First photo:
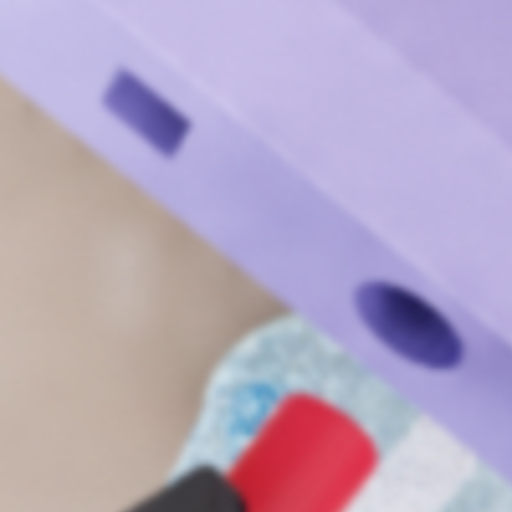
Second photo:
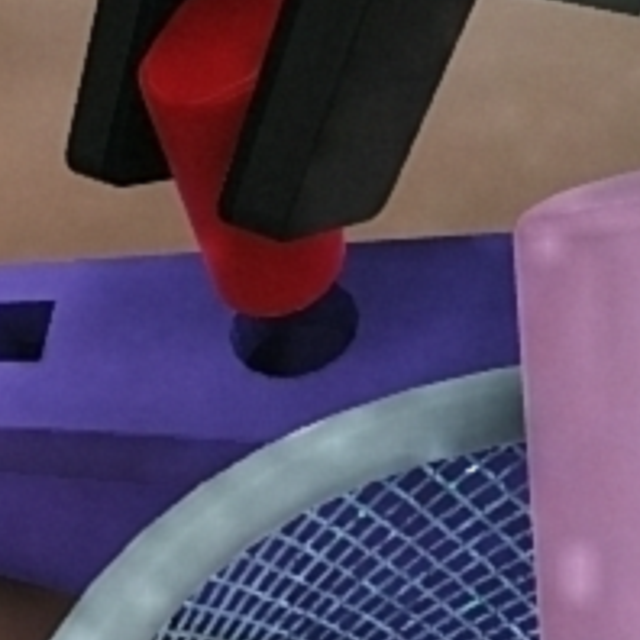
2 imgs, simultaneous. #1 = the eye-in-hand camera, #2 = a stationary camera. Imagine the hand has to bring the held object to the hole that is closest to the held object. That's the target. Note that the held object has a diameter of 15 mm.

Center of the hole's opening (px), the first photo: (408, 326)
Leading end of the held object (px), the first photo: (335, 425)
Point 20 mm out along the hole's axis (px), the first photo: (325, 444)
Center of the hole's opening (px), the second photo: (292, 326)
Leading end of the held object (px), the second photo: (278, 269)
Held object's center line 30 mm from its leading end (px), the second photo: (237, 108)
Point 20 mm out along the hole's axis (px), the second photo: (278, 241)
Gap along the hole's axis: 16.5 mm
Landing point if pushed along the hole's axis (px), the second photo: (289, 336)
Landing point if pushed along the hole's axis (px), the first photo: (402, 329)
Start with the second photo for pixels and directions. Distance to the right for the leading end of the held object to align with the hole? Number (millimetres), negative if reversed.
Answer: 0.5
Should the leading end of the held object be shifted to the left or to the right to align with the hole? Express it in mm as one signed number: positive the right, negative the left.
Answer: 0.5
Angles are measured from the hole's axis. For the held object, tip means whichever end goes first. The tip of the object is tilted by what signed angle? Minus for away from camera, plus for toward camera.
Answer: -3°
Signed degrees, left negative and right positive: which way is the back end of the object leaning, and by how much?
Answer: -2°
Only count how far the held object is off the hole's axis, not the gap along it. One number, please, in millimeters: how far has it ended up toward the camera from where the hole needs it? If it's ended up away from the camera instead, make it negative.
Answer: +1.6 mm
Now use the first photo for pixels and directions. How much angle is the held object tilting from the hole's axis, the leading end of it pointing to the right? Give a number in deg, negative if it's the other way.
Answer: 2
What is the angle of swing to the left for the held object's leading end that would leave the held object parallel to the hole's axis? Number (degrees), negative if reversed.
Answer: 2
